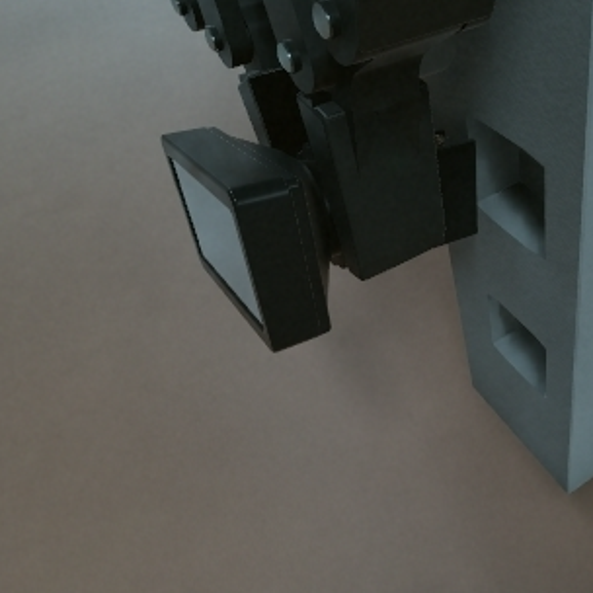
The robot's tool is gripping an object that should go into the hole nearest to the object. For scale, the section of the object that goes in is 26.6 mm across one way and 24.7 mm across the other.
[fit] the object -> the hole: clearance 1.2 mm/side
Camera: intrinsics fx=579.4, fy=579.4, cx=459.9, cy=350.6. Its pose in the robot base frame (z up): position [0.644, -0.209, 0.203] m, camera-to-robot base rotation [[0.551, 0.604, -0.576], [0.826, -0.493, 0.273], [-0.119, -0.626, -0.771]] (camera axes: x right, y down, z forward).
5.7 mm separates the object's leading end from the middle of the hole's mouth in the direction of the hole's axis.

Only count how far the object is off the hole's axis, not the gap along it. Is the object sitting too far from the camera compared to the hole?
Yes

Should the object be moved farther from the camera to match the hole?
No

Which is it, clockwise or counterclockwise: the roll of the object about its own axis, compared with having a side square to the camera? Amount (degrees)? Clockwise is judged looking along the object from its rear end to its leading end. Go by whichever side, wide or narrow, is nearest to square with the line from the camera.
21 deg clockwise

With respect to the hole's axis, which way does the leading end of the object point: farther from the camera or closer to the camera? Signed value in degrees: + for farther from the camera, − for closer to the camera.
10

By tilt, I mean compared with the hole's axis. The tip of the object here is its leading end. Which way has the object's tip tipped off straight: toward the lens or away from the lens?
Away from the lens, by 10°.

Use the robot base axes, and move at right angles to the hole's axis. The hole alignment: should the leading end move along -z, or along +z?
+z

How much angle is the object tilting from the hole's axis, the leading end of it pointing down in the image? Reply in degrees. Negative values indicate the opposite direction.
9

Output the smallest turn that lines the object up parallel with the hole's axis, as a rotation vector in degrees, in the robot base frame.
[13, 0, -2]

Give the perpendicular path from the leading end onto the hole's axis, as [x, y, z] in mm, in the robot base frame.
[18.2, 0.0, 3.0]

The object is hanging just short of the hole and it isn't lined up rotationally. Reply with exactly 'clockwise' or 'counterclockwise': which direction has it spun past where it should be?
counterclockwise

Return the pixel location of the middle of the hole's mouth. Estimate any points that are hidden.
(505, 188)

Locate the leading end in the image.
(445, 175)

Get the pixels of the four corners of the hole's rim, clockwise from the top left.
(465, 110), (544, 163), (545, 262), (476, 206)

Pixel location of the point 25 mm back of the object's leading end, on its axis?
(358, 199)

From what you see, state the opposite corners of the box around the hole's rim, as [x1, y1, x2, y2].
[465, 110, 545, 262]

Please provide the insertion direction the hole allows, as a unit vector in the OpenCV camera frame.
[0.83, -0.49, 0.27]

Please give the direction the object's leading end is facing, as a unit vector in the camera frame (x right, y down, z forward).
[0.81, -0.36, 0.46]

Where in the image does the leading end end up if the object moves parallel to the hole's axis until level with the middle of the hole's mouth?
(464, 166)

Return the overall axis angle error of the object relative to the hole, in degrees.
13
